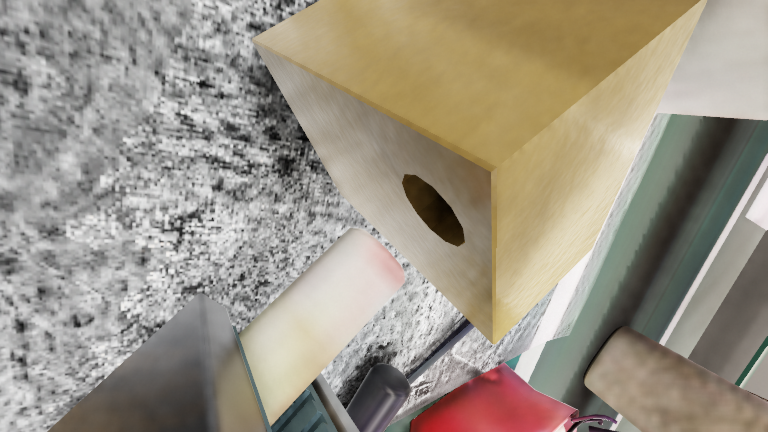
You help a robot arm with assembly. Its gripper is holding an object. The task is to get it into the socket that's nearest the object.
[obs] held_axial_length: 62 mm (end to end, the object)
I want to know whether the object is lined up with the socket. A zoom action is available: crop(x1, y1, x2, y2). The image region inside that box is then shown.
crop(150, 102, 480, 432)
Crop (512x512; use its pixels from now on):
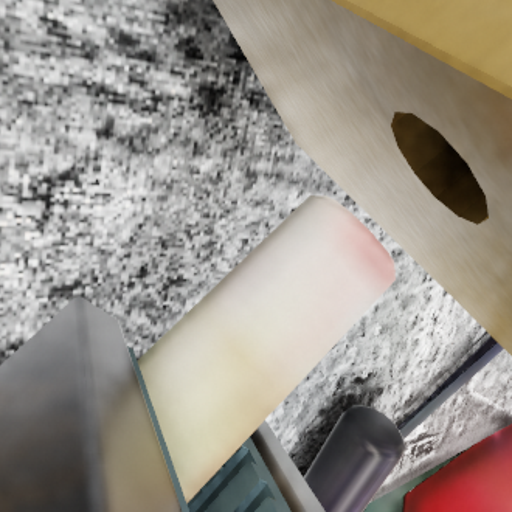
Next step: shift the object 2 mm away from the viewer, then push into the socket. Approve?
No. That move goes the wrong way. Swing the object's rear end 6° toward the top of the picture, pivoting on its leading end. Shift the object 2 mm toward the viewer. Then push it straight in.
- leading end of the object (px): [359, 230]
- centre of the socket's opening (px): [436, 169]
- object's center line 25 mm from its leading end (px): [175, 417]
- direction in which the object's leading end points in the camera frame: [0.70, -0.68, 0.23]
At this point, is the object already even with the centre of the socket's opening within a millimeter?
no
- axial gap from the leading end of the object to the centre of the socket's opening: 10 mm
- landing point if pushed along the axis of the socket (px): [431, 172]
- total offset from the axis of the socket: 2 mm
